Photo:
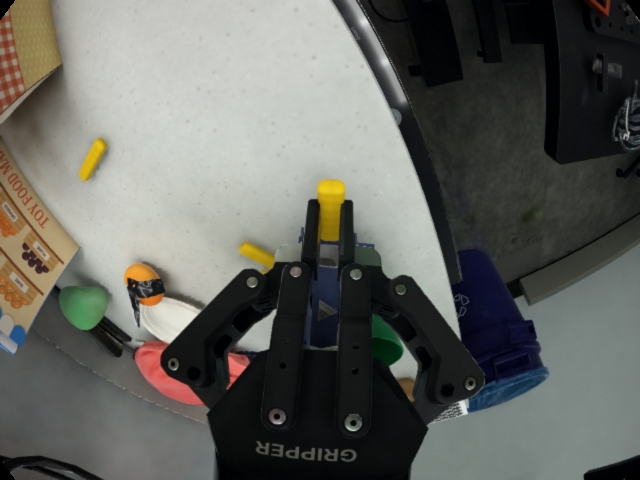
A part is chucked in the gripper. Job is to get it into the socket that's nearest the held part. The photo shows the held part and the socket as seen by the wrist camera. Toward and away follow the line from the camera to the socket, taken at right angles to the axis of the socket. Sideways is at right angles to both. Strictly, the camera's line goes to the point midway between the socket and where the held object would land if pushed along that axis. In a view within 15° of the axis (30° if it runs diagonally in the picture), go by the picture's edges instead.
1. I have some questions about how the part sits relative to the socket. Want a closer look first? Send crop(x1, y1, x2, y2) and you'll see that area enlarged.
crop(260, 180, 400, 320)
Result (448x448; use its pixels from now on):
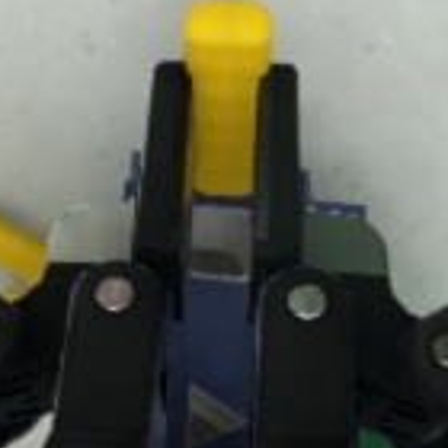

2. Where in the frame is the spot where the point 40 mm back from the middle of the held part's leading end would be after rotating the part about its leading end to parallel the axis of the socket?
(260, 87)

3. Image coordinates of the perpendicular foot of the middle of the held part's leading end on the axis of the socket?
(223, 237)

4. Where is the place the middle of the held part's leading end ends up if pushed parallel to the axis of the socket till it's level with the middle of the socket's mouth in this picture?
(223, 188)

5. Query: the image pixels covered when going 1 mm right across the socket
5.3

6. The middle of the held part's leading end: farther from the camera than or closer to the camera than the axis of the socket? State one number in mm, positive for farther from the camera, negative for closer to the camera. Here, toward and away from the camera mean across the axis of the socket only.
11

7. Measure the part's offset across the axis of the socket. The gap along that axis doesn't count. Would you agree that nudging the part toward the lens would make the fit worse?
No

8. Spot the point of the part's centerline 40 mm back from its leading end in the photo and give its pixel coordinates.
(228, 35)

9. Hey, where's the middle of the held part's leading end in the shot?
(225, 181)

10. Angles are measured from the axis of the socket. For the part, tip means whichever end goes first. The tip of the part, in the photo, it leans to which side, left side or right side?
right

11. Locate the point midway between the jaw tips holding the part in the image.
(227, 96)

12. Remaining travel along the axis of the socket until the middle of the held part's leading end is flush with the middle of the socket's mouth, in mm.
4 mm

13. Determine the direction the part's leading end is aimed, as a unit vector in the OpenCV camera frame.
[0.02, 0.55, 0.84]

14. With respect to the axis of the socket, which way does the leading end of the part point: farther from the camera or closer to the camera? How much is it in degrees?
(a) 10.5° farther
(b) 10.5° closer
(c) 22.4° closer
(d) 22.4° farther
b

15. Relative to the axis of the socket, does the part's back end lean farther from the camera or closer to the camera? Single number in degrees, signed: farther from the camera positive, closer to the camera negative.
10.5

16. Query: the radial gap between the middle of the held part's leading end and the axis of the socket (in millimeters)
11 mm
